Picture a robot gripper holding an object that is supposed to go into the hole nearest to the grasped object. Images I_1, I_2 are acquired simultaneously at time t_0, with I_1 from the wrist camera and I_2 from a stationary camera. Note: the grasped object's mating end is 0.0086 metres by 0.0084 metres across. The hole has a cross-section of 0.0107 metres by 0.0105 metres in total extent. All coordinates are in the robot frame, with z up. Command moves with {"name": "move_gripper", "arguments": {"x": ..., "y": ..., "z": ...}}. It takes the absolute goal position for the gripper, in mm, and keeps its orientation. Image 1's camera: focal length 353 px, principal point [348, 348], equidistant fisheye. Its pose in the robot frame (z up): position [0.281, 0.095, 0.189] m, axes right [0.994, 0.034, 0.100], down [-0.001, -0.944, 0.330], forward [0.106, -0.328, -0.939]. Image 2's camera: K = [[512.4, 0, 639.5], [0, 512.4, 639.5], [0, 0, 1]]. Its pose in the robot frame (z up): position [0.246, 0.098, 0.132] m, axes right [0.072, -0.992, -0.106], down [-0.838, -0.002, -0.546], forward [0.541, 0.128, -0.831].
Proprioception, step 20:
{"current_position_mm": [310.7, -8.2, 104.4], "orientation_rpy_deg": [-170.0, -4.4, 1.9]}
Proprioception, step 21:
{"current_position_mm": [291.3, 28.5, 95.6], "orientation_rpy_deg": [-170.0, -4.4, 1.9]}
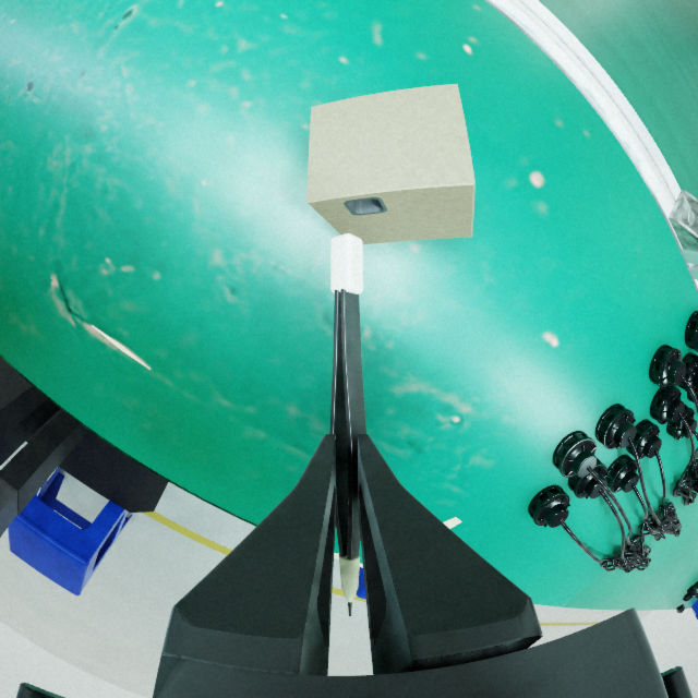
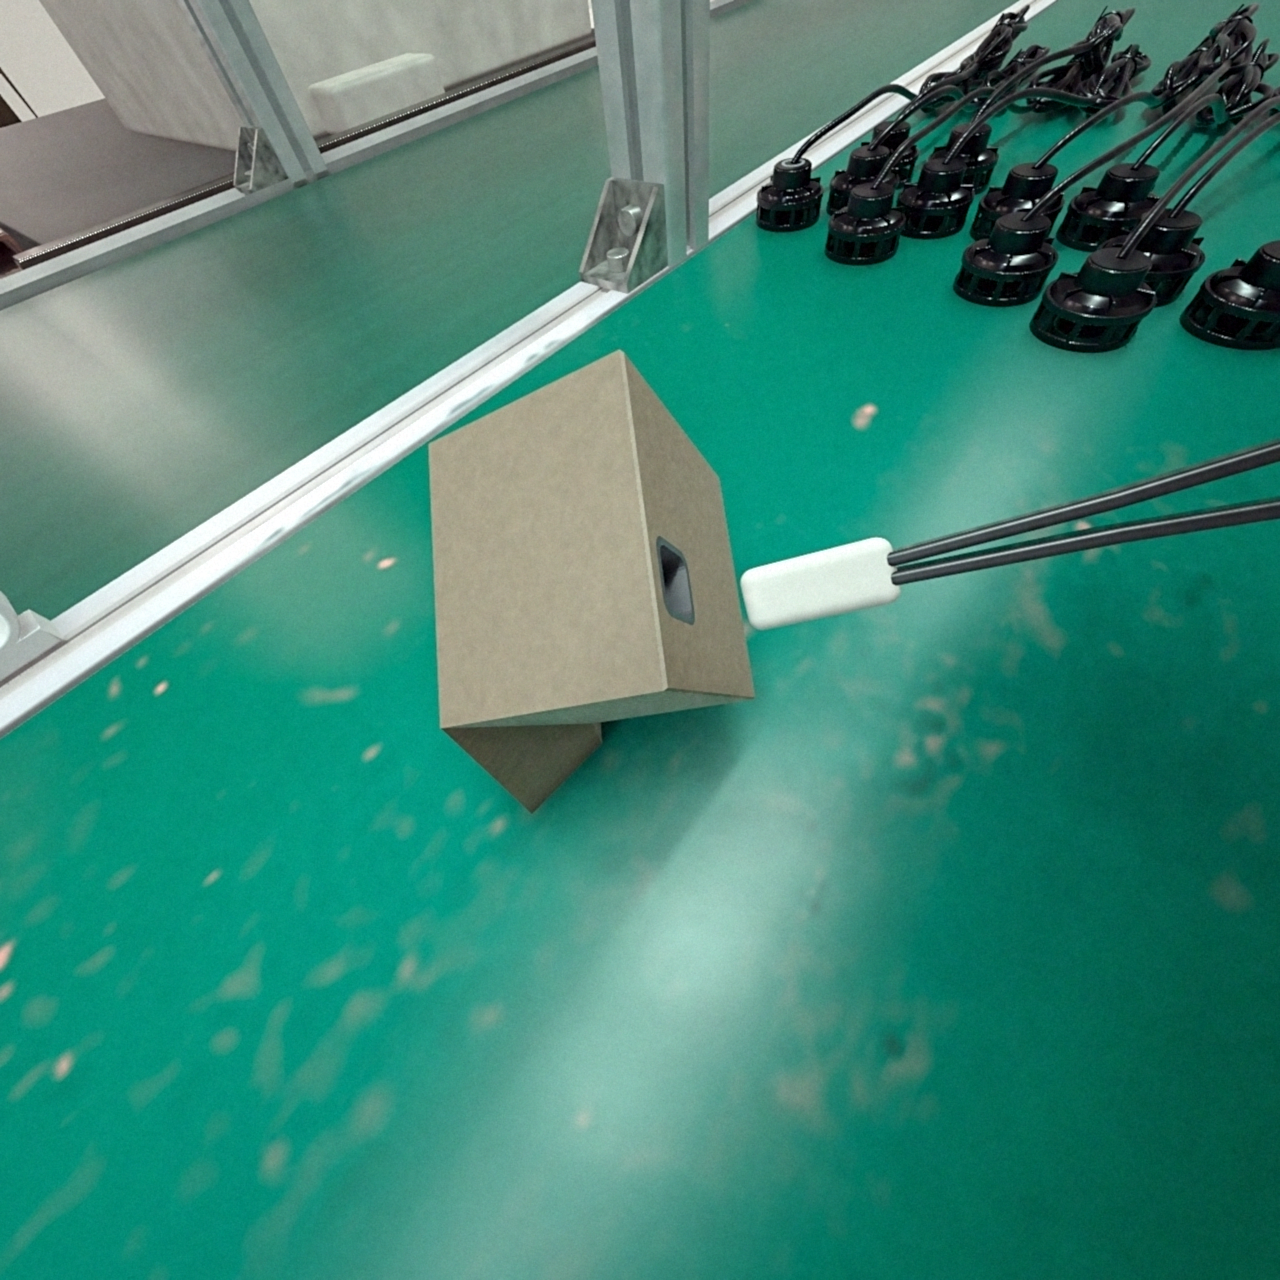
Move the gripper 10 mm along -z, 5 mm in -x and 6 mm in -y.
{"name": "move_gripper", "arguments": {"x": 286.3, "y": 22.5, "z": 85.6}}
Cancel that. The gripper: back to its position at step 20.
{"name": "move_gripper", "arguments": {"x": 310.7, "y": -8.2, "z": 104.4}}
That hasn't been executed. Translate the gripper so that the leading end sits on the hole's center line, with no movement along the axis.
{"name": "move_gripper", "arguments": {"x": 297.8, "y": 28.7, "z": 96.0}}
